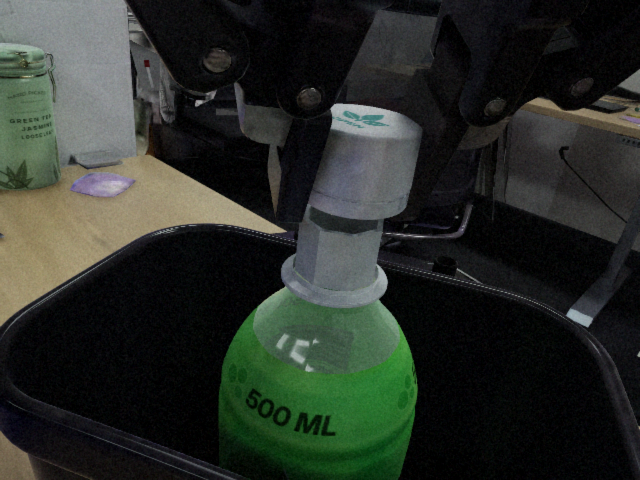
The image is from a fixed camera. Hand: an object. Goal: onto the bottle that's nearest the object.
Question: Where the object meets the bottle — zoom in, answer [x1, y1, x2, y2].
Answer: [290, 90, 480, 280]
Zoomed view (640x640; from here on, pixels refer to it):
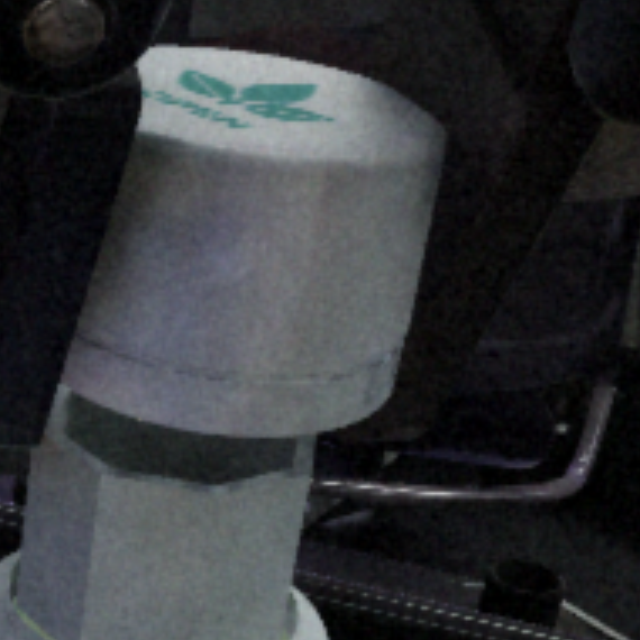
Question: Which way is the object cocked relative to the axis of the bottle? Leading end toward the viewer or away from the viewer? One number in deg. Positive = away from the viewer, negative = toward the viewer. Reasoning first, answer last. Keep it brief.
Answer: Leading end at (210, 354)
20 mm back along its center line: (249, 107)
If it were straight, that would be at (248, 104)
The difference has a component of 2.4 px toward the viewer
At about 3.05 px/mm, that's 2.4 / 3.05 = 0.8 mm
Its top leans asin(0.8 / 20) = 2° that way, so its leading end points away from the viewer
=> 2
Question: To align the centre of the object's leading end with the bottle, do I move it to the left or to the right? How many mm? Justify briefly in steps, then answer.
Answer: Leading end at (210, 354), bottle at (178, 426)
Gap along the axis ≈ 7.7 mm
Pushed straight on, it lands at (197, 441)
Its miss has a component of 21.0 px to the right
Scale that way ≈ 12.12 px/mm
Offset = 21.0 / 12.12 = 1.7 mm
=> Left, 1.7 mm
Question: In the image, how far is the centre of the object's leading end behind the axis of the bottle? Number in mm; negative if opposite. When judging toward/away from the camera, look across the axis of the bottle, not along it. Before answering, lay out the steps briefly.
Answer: Leading end at (210, 354), bottle at (178, 426)
Gap along the axis ≈ 7.7 mm
Pushed straight on, it lands at (197, 441)
Its miss has a component of 11.6 px toward the viewer
Scale that way ≈ 4.94 px/mm
Offset = 11.6 / 4.94 = 2.3 mm
=> -2.3
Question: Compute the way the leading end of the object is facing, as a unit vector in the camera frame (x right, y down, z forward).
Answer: [-0.11, 0.87, 0.49]
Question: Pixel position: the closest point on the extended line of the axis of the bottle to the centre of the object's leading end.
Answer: (191, 340)
